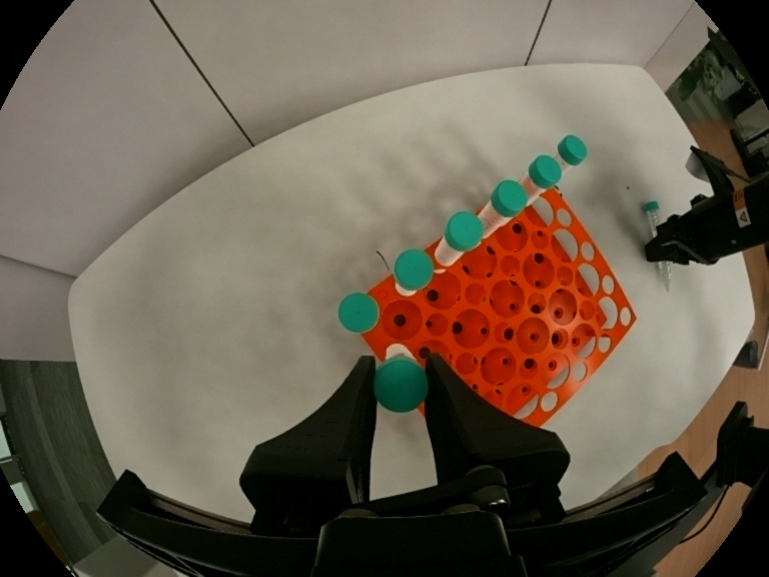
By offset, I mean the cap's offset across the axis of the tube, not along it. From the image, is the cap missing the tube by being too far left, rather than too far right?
Yes
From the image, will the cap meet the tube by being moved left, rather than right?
No
